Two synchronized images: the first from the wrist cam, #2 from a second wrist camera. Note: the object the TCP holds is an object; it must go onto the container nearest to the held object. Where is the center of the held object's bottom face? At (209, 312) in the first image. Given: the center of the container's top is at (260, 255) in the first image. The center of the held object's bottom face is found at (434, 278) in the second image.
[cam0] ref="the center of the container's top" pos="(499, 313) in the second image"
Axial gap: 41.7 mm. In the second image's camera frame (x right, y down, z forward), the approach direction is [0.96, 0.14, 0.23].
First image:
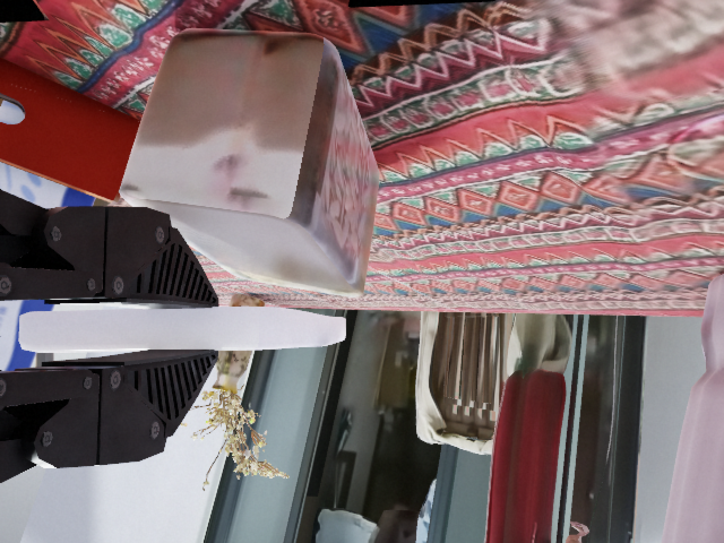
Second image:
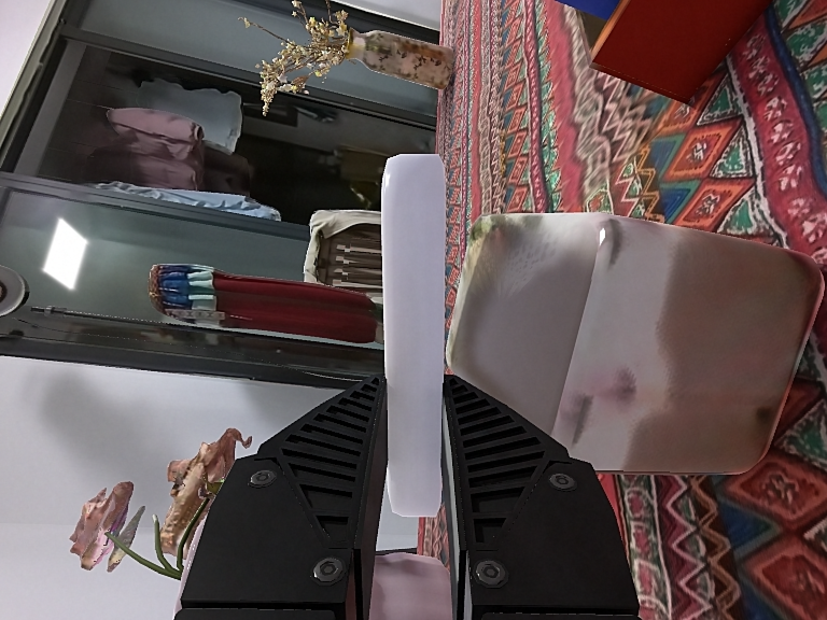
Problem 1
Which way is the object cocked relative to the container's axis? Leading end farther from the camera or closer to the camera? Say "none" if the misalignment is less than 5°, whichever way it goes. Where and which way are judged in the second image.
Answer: Closer

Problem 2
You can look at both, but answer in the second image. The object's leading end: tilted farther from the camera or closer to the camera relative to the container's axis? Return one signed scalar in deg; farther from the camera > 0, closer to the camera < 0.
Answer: -13

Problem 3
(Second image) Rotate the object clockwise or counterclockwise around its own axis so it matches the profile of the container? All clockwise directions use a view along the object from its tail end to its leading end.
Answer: Counterclockwise

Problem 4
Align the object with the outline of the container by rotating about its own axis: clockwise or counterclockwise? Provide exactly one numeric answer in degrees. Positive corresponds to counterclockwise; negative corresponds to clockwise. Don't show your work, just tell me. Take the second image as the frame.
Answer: 4

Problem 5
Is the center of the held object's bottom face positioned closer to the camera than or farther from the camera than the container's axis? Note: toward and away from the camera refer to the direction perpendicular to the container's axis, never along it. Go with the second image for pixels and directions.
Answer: Closer

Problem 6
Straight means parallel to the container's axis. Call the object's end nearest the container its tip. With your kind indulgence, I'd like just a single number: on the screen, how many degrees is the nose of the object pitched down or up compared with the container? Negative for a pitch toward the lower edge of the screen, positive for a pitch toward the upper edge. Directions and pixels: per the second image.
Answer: +9°

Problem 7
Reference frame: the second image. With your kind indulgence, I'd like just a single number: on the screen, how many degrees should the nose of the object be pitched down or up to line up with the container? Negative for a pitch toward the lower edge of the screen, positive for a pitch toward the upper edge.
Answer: -9°
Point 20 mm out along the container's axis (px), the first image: (252, 287)
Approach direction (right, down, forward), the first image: [0.21, -0.94, 0.26]
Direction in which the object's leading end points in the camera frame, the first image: [-0.02, -0.99, 0.11]
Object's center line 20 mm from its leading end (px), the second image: (391, 279)
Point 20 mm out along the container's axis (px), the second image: (463, 307)
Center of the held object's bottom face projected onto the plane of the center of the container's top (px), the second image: (518, 292)
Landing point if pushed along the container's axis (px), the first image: (229, 243)

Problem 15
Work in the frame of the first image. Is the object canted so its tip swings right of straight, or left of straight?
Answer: Left

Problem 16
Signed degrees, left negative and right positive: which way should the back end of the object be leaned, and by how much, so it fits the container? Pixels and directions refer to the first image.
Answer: -15°

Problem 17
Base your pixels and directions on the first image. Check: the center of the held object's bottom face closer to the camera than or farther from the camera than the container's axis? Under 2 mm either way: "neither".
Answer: Closer
